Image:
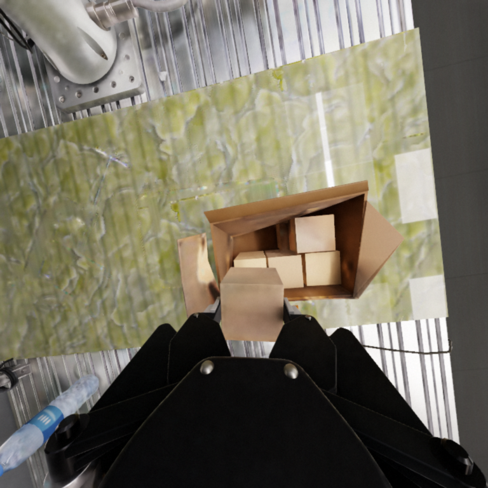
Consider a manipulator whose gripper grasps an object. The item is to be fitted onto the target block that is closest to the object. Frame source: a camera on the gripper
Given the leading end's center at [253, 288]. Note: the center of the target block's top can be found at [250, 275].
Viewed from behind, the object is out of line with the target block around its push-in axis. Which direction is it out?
Clockwise
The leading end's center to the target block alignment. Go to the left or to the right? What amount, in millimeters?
left, 5.2 mm
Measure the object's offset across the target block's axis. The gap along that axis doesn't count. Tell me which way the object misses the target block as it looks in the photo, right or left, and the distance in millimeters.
Right, 5.2 millimeters
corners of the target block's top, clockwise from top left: [233, 260], [266, 258], [268, 290], [236, 291]
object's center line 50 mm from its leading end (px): [253, 310]
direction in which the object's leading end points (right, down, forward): [0.06, -0.14, 0.99]
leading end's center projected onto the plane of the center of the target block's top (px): [253, 274]
